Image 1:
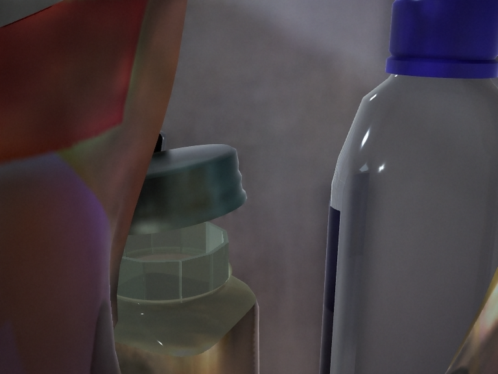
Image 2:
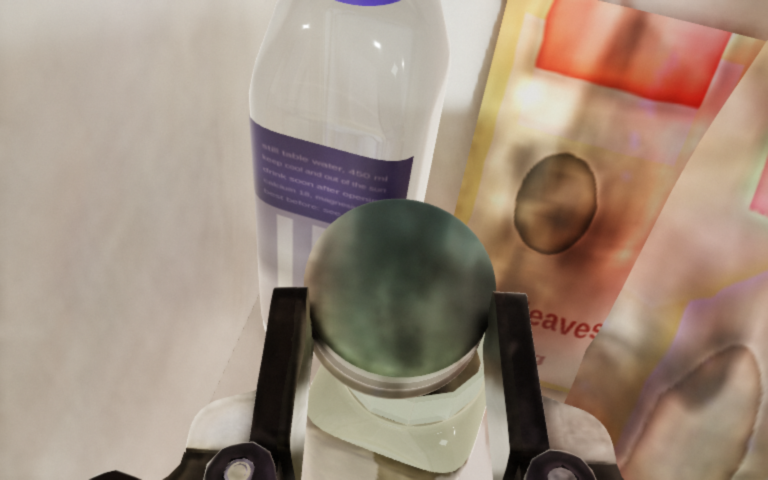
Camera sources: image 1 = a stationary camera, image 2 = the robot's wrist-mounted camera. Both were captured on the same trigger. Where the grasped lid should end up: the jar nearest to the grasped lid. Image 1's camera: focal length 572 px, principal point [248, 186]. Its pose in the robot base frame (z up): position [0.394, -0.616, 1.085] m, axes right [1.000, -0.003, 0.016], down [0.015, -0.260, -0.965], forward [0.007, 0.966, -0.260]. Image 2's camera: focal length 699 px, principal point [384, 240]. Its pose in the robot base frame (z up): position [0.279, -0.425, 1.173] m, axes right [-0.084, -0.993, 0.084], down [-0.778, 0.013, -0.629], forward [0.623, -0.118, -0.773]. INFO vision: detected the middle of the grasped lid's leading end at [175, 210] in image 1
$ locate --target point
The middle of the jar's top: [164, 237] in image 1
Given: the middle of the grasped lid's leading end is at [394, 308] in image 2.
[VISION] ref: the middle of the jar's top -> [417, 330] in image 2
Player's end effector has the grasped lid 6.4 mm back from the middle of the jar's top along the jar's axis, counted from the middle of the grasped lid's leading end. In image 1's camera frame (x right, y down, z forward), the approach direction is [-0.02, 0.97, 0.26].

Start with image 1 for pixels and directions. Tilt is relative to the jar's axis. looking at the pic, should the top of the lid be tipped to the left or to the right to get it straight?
right
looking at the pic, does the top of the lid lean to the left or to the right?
left
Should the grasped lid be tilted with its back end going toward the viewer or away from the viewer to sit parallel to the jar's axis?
Toward
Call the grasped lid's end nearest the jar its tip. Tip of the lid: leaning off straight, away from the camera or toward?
Toward
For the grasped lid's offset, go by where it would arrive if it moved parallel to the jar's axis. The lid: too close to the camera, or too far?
Too far
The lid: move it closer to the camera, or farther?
Closer
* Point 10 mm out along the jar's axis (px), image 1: [163, 205]
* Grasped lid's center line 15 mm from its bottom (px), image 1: [165, 163]
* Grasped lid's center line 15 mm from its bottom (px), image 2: [399, 282]
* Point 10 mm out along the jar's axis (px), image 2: [422, 308]
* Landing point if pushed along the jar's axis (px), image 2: [391, 322]
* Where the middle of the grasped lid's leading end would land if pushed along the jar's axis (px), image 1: [175, 230]
